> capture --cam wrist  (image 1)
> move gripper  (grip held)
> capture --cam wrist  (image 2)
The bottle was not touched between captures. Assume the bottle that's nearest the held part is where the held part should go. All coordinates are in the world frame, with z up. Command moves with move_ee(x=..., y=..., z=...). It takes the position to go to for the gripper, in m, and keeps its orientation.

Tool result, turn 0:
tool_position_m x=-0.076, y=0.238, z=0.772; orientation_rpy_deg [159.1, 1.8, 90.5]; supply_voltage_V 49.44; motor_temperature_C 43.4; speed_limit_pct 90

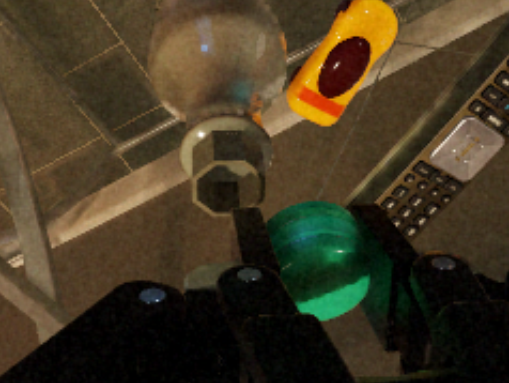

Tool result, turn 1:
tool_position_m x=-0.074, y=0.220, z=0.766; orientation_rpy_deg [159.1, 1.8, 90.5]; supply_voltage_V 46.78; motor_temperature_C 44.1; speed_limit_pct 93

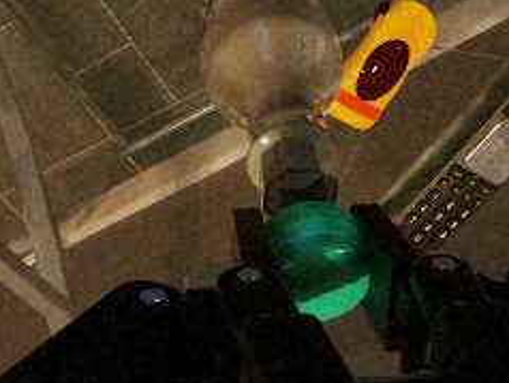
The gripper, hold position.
move_ee(x=-0.074, y=0.220, z=0.766)
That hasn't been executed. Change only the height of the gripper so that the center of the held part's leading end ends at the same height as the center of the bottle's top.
move_ee(x=-0.074, y=0.220, z=0.754)
